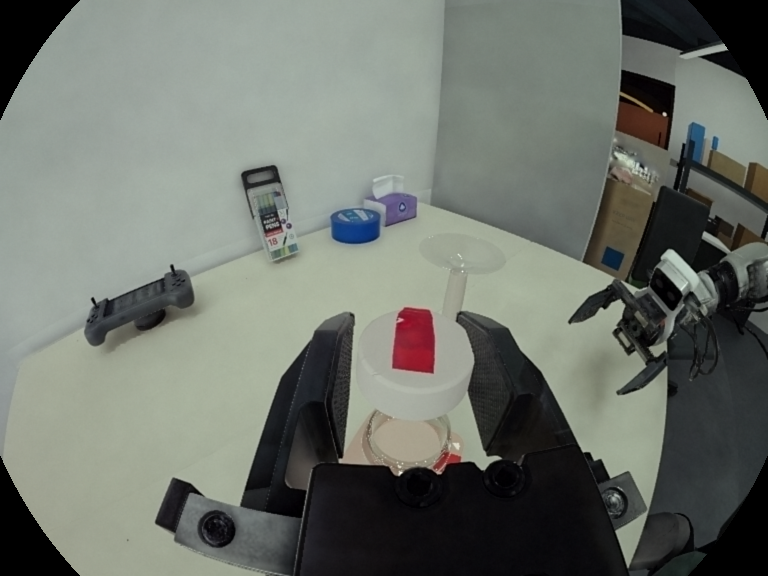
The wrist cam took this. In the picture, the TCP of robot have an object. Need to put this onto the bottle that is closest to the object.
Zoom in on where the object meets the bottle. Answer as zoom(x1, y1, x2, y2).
zoom(310, 280, 530, 500)
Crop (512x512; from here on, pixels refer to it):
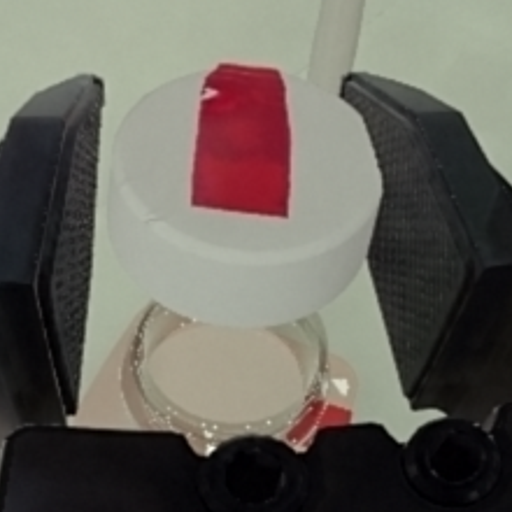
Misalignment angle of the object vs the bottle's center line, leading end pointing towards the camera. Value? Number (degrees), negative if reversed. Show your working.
Leading end at [240, 214]
10 mm back along its center line: [247, 170]
If it were straight, that would be at [247, 169]
The difference has a component of 0.4 px towards the camera
At about 5.04 px/mm, that's 0.4 / 5.04 = 0.1 mm
Its upper end leans asin(0.1 / 10) = 1° that way, so its leading end points away from the camera
Final answer: -1
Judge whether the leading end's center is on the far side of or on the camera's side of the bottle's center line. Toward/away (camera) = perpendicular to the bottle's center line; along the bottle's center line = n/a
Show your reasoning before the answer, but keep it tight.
Leading end at [240, 214], bottle at [232, 341]
Gap along the axis ≈ 30.1 mm
Pushed straight on, it lands at [224, 317]
Its miss has a component of 22.9 px away from the camera
Scale that way ≈ 4.6 px/mm
Offset = 22.9 / 4.6 = 5.0 mm
Final answer: Far side
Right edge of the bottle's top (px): [330, 354]
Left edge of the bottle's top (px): [136, 324]
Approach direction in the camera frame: [-0.02, 0.83, 0.55]
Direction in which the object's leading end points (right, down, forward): [-0.02, 0.83, 0.56]
